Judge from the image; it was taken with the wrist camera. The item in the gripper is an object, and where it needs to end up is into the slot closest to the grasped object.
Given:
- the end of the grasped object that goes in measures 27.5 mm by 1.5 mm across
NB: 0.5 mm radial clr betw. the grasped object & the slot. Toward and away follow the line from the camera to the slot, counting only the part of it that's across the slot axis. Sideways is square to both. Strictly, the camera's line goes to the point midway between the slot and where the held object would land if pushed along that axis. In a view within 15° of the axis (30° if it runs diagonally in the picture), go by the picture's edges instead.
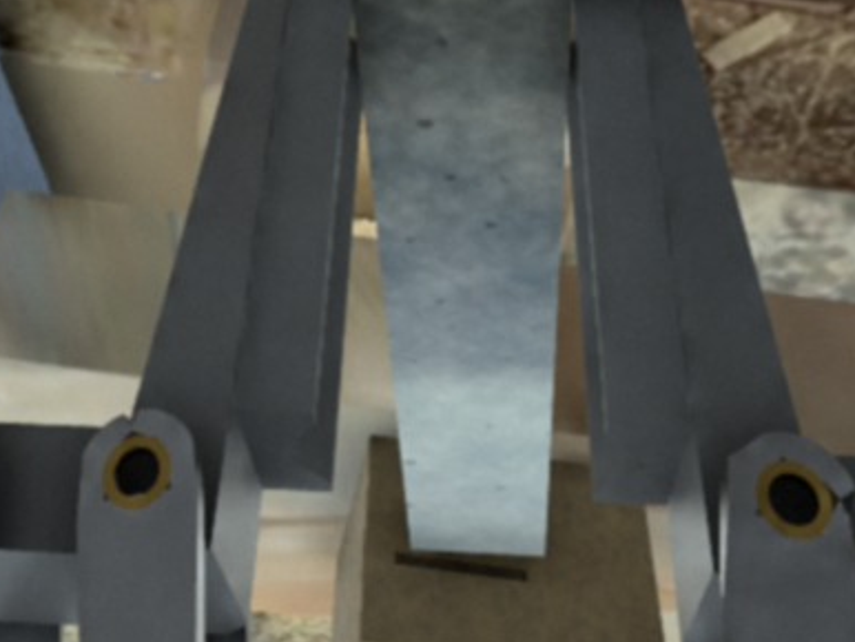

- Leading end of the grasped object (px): (477, 548)
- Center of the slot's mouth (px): (460, 567)
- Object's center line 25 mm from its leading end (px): (476, 493)

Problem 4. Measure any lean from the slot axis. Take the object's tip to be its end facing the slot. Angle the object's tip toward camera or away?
toward

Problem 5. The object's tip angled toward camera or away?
away

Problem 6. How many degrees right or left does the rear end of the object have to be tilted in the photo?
9° right.

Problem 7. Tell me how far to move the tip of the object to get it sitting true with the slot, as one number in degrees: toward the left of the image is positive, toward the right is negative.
9°
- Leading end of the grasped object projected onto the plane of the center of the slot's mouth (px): (469, 569)
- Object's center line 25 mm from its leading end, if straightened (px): (502, 483)
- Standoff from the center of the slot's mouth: 8.5 mm
